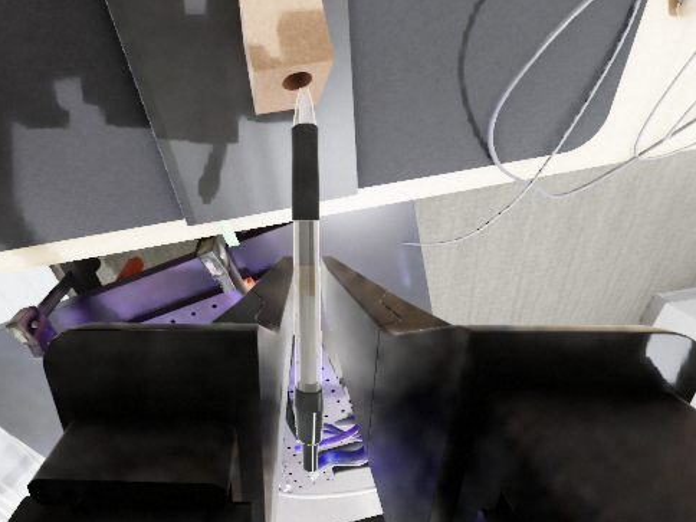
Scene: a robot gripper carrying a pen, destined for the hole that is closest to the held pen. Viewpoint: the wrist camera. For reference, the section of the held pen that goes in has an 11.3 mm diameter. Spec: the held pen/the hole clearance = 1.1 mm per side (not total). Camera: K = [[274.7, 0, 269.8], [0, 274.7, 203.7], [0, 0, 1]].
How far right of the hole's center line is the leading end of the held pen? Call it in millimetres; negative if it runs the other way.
2.2
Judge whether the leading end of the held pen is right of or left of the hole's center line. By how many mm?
2.2 mm right
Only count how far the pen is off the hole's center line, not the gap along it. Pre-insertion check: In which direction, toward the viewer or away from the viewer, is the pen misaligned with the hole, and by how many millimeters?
Toward the viewer, 3.8 mm
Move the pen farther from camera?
Yes
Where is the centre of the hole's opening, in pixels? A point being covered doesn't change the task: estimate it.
(297, 81)
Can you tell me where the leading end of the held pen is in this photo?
(303, 88)
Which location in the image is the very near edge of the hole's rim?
(295, 72)
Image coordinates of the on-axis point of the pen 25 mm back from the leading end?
(304, 146)
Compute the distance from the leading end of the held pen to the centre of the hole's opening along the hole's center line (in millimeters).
6.2
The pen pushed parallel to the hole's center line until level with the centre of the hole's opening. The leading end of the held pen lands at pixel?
(301, 75)
